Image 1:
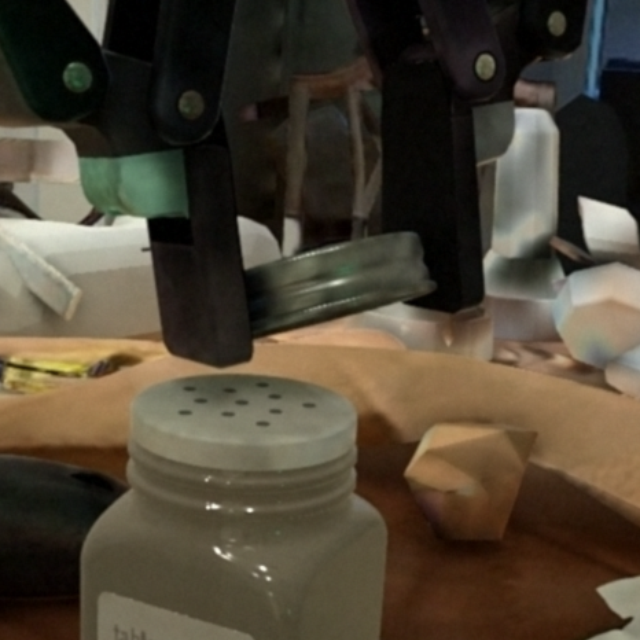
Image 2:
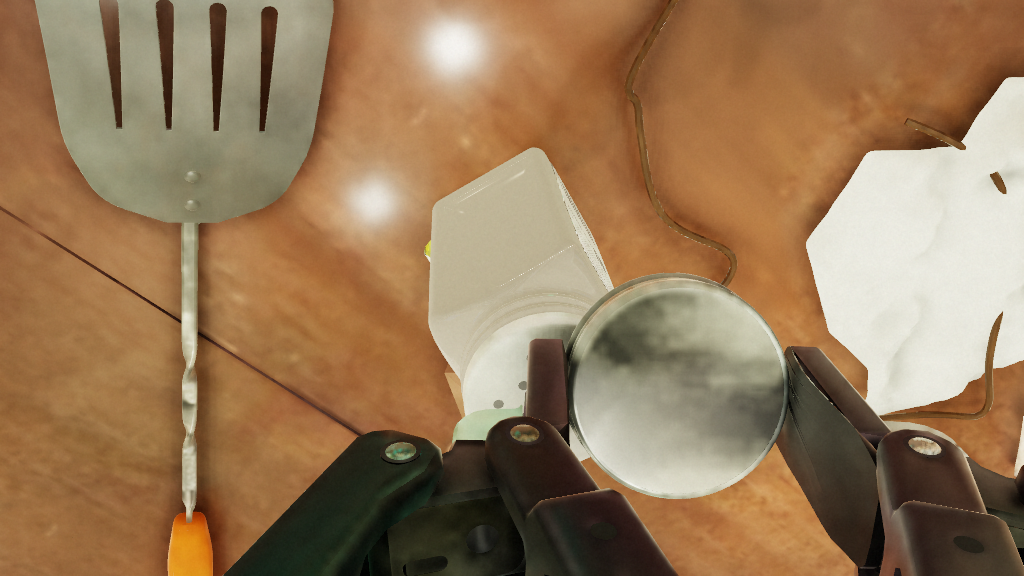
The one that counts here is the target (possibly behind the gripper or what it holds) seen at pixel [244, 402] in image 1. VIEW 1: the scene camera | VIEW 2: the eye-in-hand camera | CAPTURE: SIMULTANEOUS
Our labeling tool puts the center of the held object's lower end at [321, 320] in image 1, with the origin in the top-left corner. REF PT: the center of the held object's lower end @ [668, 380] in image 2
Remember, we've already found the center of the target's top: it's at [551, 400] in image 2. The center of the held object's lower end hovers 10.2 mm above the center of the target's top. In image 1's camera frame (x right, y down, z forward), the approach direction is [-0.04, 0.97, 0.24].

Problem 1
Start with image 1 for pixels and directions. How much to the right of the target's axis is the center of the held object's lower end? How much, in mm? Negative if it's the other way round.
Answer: +13.0

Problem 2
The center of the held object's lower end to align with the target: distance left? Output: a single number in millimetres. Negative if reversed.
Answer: +13.0

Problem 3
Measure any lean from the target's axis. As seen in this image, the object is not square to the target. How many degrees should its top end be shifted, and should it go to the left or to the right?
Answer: 17 degrees, to the right

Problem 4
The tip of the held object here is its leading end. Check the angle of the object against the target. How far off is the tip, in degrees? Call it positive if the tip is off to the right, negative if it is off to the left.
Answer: +17°

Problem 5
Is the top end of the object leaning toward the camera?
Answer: No

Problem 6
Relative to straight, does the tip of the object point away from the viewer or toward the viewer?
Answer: toward

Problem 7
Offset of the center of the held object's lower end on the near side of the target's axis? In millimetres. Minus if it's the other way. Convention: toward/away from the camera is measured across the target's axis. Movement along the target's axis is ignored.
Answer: -21.5

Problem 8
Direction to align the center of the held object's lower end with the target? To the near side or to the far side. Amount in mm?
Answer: 21.5 mm to the near side

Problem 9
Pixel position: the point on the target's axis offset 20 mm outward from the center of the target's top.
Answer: [249, 288]

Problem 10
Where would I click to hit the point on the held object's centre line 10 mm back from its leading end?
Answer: [308, 268]

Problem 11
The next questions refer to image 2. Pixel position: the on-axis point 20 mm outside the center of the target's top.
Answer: [564, 458]

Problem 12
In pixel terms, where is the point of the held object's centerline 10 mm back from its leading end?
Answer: [678, 390]

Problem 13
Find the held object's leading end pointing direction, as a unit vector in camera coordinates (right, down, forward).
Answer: [0.02, -0.08, 1.00]

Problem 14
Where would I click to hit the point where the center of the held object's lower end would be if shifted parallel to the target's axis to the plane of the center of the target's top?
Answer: [656, 354]

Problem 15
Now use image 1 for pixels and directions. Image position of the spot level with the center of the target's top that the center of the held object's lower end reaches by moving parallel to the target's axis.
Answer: [318, 372]

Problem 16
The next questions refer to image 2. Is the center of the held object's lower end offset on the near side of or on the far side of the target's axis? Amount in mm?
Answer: 2.6 mm to the near side

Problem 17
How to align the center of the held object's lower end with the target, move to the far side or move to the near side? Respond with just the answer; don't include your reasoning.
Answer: Far side
